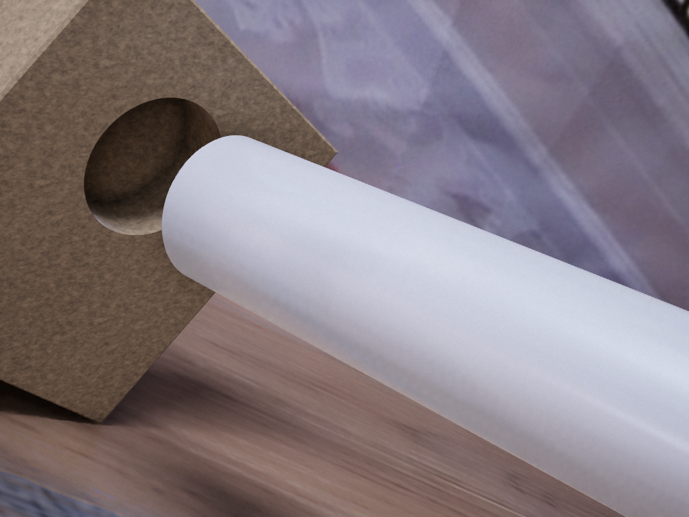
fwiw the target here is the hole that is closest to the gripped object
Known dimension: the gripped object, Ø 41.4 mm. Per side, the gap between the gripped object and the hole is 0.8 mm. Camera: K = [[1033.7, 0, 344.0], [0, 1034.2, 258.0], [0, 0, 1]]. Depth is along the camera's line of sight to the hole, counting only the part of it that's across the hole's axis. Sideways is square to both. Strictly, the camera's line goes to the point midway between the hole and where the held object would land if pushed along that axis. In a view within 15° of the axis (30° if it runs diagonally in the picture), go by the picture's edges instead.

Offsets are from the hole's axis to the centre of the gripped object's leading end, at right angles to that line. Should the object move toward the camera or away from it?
toward
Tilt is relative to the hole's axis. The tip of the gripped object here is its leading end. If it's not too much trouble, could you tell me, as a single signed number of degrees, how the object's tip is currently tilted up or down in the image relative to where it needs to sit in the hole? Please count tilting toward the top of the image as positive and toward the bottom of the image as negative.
-13°
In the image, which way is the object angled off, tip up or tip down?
Tip down
